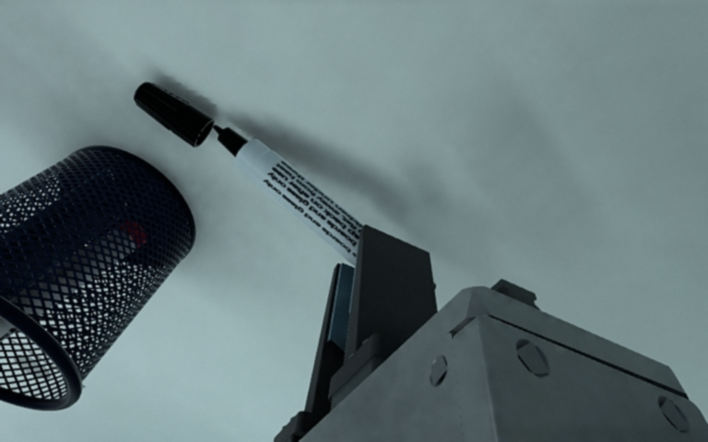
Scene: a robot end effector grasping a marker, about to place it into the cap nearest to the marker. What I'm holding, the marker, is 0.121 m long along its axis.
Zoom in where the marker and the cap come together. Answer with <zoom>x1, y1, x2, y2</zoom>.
<zoom>170, 80, 270, 180</zoom>
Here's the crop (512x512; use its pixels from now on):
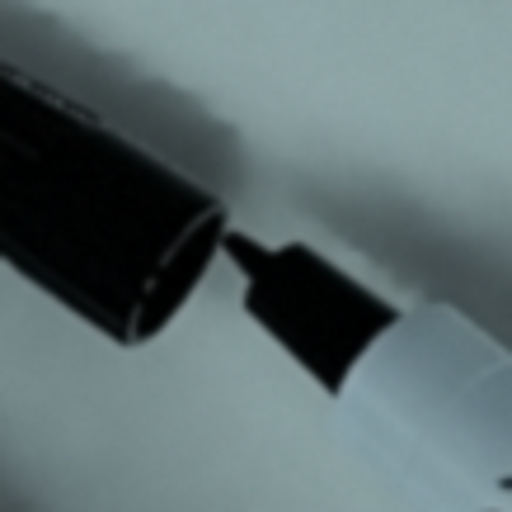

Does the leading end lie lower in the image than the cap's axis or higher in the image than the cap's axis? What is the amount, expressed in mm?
Higher, 5 mm

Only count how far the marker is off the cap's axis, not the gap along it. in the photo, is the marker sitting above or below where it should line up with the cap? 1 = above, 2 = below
1

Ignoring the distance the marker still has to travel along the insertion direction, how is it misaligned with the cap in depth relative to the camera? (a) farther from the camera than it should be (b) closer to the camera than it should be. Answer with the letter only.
b

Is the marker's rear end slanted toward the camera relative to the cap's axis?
Yes

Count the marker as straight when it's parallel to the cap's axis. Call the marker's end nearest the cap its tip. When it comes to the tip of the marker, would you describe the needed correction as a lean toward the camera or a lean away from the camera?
Toward
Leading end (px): x=229, y=239
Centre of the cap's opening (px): x=179, y=276
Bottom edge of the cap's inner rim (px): x=137, y=338
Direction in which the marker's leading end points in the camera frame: [-0.77, -0.63, 0.12]
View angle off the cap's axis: 77 deg
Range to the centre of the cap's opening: 20.4 cm
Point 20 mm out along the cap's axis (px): x=369, y=403
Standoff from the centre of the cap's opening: 3 mm
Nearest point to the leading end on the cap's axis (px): x=206, y=294
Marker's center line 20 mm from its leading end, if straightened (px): x=423, y=370
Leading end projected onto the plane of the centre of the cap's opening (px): x=202, y=220
